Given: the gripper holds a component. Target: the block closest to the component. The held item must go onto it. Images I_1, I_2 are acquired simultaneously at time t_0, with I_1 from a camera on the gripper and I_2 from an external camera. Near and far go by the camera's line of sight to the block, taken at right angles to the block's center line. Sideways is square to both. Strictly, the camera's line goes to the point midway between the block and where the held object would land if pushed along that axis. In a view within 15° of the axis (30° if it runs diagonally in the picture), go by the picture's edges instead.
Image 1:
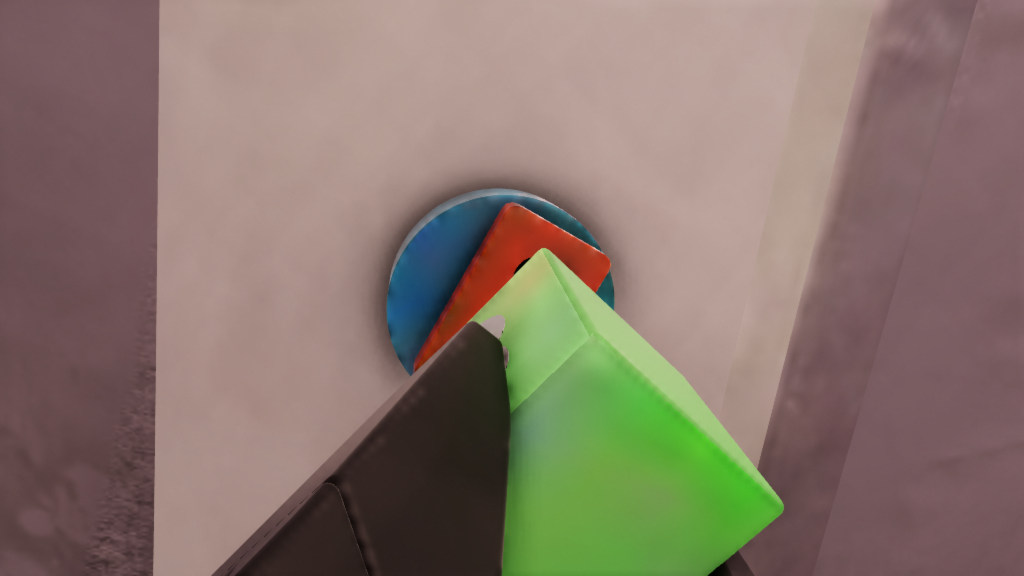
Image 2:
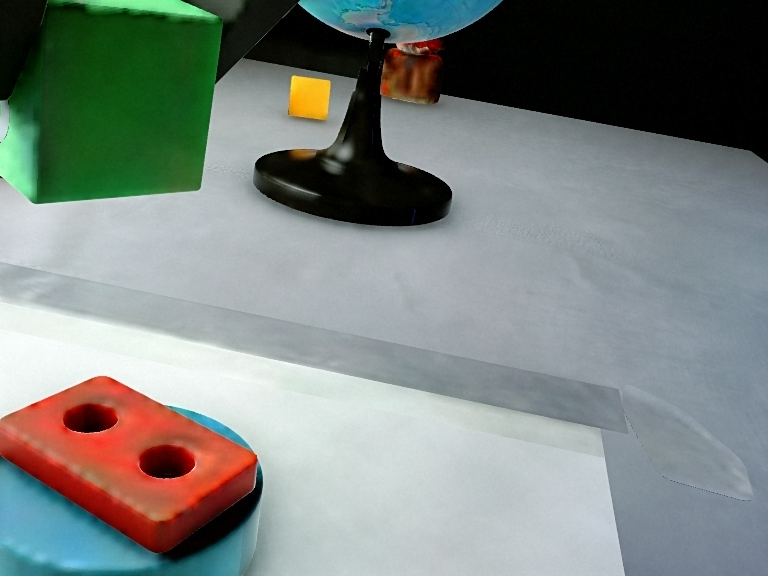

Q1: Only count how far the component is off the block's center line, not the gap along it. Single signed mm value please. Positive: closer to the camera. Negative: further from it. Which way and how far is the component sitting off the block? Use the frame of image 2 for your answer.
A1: 1
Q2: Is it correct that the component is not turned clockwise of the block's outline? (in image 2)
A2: No
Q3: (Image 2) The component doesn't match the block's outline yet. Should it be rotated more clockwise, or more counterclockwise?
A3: It should be rotated more counterclockwise.
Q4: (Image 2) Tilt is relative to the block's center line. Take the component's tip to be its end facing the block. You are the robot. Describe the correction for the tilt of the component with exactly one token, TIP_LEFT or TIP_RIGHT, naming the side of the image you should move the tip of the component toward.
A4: TIP_RIGHT
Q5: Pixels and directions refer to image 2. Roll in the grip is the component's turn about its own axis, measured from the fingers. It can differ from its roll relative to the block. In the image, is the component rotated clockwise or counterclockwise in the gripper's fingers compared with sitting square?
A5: clockwise
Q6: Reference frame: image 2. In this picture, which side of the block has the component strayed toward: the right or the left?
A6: It has strayed toward the left.
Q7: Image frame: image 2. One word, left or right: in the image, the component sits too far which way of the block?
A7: left
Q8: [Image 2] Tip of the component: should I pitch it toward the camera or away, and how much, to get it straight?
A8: Toward, 4°
